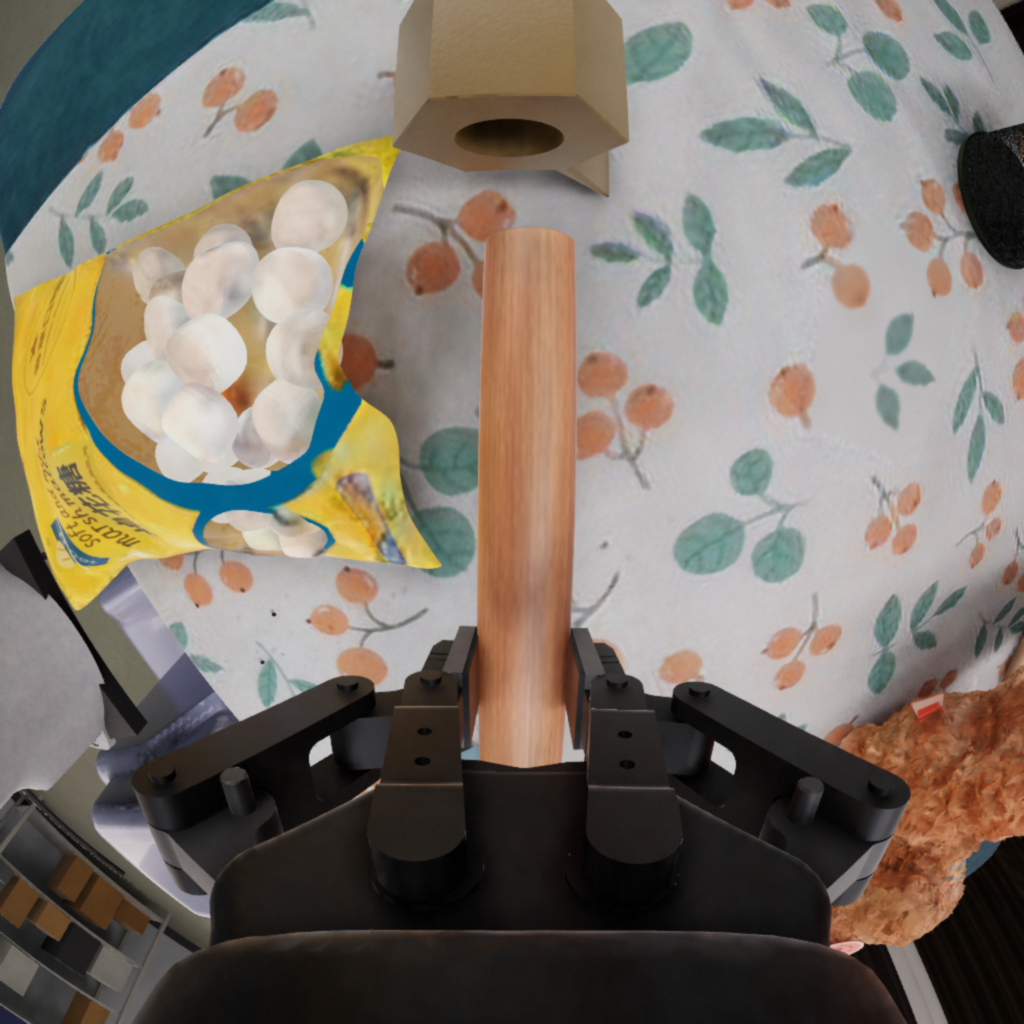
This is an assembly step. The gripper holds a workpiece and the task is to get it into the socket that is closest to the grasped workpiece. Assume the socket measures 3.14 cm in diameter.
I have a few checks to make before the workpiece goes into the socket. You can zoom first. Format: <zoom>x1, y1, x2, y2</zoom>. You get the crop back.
<zoom>320, 70, 840, 590</zoom>
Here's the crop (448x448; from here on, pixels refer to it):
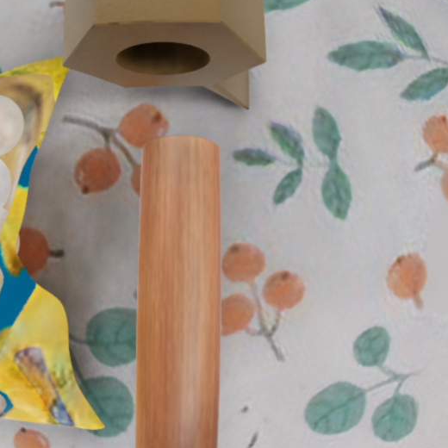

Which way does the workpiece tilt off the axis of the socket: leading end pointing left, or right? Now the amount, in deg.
0°

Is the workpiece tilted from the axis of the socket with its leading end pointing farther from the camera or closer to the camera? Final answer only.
farther

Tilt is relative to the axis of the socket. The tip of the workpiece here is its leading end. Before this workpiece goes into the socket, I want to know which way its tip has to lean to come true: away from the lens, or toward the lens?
Toward the lens

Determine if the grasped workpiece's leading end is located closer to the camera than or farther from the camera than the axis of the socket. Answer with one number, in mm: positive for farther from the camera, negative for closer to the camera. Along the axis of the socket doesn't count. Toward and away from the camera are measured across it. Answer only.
2.5
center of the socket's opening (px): [163, 59]
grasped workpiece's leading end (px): [181, 150]
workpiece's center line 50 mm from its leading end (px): [180, 295]
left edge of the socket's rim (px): [115, 61]
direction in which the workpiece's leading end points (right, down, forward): [0.01, -0.99, -0.14]
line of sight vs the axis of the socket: 67°
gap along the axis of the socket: 32.9 mm
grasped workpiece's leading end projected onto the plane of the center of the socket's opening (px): [181, 62]
